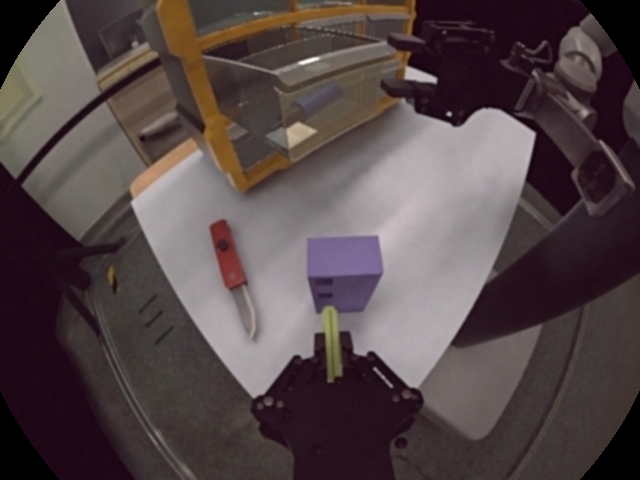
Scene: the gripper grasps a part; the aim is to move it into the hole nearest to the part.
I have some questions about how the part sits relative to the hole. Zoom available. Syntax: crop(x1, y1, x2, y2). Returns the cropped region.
crop(280, 270, 380, 370)
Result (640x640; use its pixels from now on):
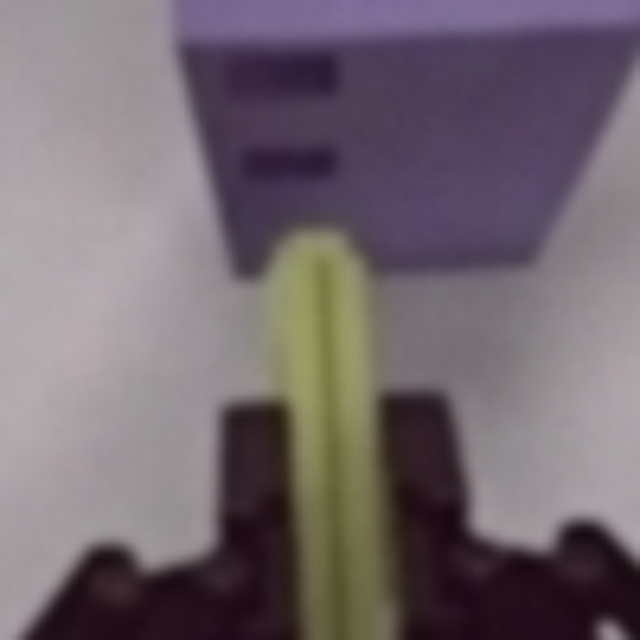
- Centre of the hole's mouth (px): [286, 164]
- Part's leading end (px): [310, 240]
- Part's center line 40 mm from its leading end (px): [326, 573]
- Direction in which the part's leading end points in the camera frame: [-0.04, -0.88, 0.48]
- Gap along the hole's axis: 10.0 mm
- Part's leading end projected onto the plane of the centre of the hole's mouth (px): [308, 161]
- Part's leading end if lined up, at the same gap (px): [289, 242]

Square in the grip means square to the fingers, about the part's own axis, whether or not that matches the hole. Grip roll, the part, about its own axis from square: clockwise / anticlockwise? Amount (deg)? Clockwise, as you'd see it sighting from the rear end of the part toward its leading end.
Can't tell exactly from this view: somewhere between 24.0° clockwise and 7.0° anticlockwise. I'd look again from closer, or from another side.

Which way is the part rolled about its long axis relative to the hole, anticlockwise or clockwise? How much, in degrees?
Can't tell exactly from this view: somewhere between 24.0° clockwise and 7.0° anticlockwise. I'd look again from closer, or from another side.

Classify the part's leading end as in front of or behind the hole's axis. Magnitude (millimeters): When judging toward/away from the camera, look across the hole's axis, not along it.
Hard to tell from this view: probably between 6.0 mm in front and 5.0 mm behind. I'd look again from closer, or from another side.

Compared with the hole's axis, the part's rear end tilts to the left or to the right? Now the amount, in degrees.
Right, 0.9°
